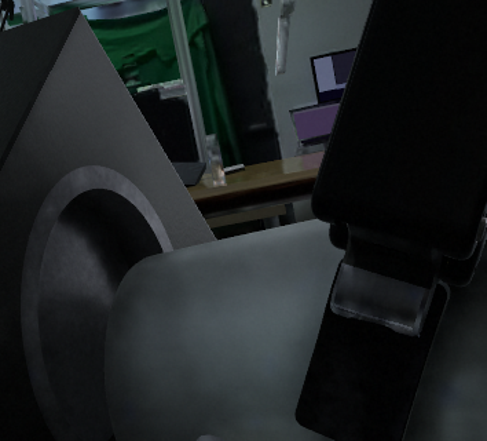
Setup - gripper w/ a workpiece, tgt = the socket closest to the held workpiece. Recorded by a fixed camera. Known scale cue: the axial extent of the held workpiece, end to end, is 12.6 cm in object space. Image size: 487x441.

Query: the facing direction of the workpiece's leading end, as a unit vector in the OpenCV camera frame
[-0.87, 0.15, 0.47]

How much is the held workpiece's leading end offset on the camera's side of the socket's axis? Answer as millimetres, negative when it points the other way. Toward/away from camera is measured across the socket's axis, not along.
-18.5

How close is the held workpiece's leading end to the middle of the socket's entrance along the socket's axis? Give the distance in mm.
3.4 mm

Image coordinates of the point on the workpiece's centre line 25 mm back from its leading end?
[243, 371]

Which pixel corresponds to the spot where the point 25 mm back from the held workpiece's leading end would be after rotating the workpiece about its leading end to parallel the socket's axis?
[243, 373]

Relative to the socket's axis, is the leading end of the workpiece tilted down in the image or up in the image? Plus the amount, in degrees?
Down, 1°

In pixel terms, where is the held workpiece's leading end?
[164, 376]

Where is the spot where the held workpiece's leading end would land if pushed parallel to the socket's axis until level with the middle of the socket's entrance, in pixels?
[154, 376]

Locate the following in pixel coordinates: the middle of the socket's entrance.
[119, 319]

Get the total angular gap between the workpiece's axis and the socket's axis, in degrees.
1°
